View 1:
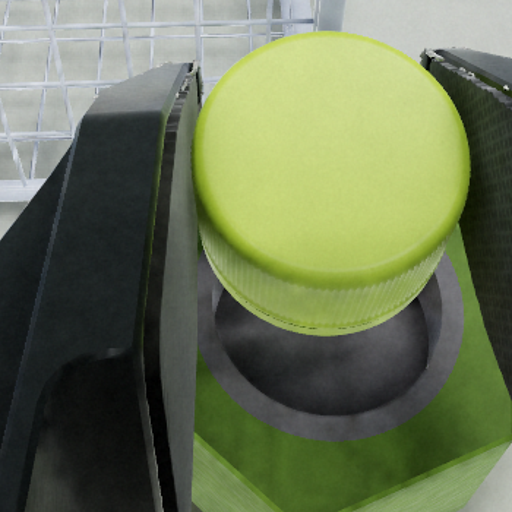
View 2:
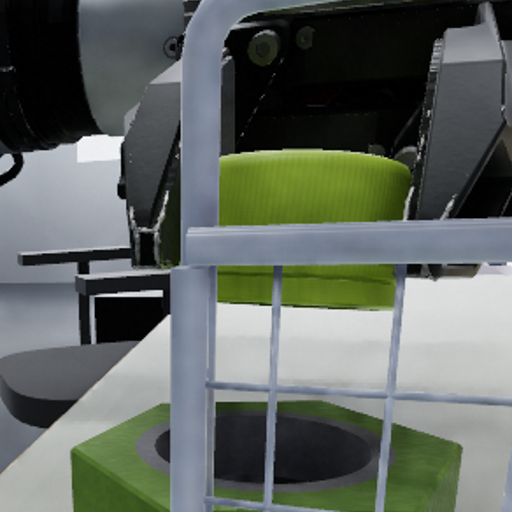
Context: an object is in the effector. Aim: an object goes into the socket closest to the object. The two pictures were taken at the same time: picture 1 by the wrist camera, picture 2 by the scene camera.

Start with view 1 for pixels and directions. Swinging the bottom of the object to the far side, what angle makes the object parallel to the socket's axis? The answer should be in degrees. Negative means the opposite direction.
-10.0
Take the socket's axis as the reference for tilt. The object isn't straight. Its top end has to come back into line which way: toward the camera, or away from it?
away
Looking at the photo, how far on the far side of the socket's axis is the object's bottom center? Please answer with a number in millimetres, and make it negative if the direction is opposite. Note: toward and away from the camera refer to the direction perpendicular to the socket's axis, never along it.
0.2
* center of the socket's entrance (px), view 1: (327, 295)
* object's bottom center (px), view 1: (321, 209)
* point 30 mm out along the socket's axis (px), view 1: (350, 174)
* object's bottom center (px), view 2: (282, 305)
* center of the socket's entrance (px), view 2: (259, 445)
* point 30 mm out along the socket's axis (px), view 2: (268, 241)
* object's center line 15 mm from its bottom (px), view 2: (294, 194)
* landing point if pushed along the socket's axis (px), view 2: (275, 448)
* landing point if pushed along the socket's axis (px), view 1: (309, 290)
